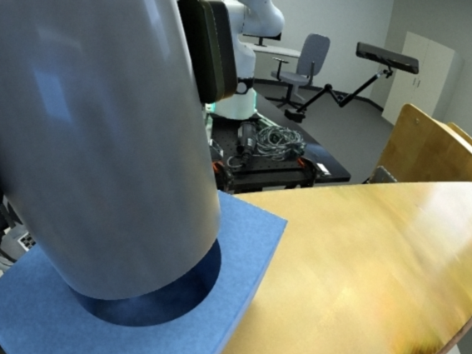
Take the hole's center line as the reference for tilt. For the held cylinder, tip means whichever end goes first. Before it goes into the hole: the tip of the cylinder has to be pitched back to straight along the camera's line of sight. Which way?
Away from the lens
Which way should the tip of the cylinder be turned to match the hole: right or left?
Left
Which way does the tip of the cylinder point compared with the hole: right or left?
Right
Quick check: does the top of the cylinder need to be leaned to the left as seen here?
No.
